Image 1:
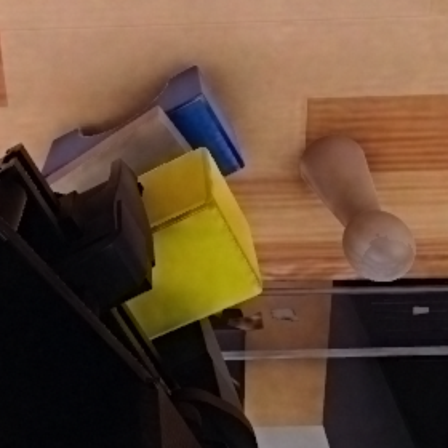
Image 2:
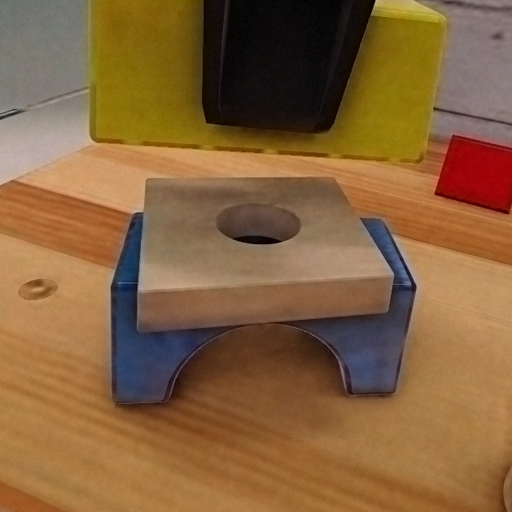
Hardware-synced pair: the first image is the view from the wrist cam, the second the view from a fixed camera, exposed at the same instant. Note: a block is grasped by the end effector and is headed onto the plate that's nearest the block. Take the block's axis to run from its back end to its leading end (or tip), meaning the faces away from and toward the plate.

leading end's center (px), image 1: [130, 229]
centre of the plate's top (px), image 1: [139, 206]
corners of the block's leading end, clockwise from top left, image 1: [11, 234], [205, 143], [250, 225], [62, 308]
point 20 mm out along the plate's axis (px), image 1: [137, 245]
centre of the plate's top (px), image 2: [256, 220]
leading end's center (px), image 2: [263, 131]
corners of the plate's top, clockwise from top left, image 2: [143, 176], [335, 175], [397, 275], [136, 290]
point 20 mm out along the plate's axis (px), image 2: [264, 129]
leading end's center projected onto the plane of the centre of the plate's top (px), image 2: [256, 211]
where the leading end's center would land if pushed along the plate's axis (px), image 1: [133, 195]
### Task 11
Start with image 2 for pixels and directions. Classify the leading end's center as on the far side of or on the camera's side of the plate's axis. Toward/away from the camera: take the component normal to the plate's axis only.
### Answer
far side
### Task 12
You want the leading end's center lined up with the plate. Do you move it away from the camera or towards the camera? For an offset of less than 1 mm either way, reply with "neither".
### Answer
towards
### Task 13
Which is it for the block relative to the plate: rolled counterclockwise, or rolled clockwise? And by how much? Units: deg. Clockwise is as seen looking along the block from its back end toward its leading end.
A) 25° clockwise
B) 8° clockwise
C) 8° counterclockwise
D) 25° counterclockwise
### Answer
B
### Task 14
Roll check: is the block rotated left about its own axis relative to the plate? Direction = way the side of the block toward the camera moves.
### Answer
yes
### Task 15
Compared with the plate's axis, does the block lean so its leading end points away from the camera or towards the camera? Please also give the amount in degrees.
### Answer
towards, 1°
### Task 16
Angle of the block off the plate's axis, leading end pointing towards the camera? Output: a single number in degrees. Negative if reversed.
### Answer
1
